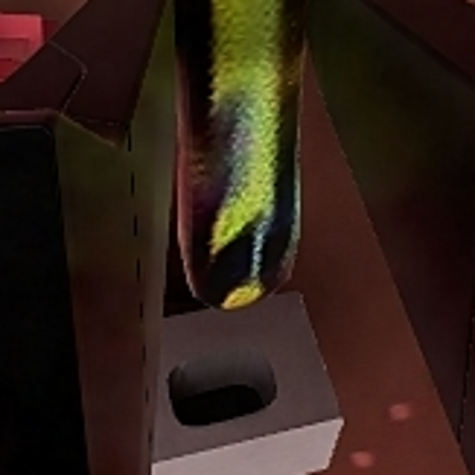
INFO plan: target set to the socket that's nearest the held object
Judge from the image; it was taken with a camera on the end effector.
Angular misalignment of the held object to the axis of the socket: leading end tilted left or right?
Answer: right

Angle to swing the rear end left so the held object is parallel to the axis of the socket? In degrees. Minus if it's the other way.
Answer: -5.2

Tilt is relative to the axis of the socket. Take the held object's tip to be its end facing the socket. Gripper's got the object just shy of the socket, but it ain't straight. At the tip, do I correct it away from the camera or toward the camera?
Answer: Away

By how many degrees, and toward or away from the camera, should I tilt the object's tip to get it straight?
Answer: 5.4 degrees, away from the camera.
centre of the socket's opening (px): [222, 385]
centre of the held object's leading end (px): [238, 294]
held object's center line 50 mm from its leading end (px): [239, 68]
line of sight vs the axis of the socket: 23.5°
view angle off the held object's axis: 34.1°
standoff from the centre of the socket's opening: 33.6 mm
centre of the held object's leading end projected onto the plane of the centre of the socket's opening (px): [224, 387]
